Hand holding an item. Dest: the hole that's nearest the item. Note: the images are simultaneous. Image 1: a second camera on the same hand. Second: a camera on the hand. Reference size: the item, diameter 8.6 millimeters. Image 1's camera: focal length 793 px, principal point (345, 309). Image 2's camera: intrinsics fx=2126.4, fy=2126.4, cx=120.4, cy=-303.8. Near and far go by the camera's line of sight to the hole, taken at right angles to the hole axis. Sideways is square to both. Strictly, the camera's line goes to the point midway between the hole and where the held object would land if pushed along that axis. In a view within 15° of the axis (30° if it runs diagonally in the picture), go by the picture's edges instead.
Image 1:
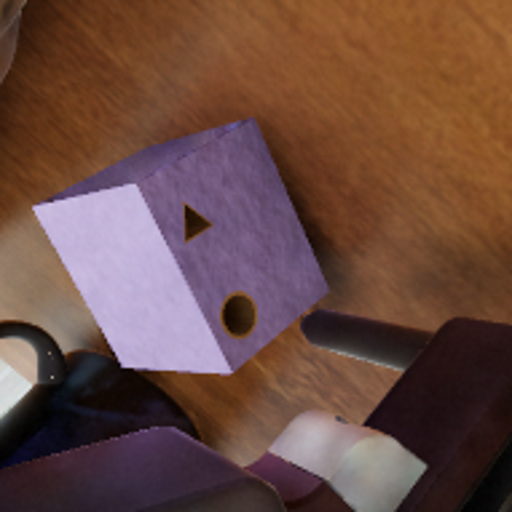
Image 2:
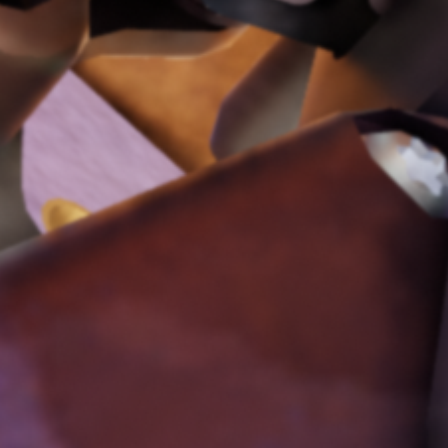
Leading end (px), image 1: (310, 325)
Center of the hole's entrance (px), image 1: (239, 315)
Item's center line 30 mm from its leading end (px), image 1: (390, 345)
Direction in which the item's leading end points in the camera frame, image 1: [-0.55, -0.11, 0.83]
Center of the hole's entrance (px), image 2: (84, 239)
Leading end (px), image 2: (230, 152)
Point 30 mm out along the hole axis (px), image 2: (258, 42)
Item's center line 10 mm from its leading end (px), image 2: (281, 96)
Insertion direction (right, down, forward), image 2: [-0.60, 0.75, 0.28]
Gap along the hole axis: 16.9 mm
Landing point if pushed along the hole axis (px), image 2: (134, 258)
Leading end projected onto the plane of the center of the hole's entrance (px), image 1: (261, 325)
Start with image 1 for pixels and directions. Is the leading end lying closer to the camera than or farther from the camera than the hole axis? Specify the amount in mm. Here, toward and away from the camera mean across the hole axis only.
Farther, 6.6 mm
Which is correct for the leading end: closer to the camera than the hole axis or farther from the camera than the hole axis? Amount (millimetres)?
Farther, 6.6 mm
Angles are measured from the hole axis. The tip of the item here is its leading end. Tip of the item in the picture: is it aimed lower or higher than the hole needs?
higher
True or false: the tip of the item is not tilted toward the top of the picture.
False
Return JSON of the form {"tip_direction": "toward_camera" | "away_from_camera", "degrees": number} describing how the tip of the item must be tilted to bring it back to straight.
{"tip_direction": "toward_camera", "degrees": 13}
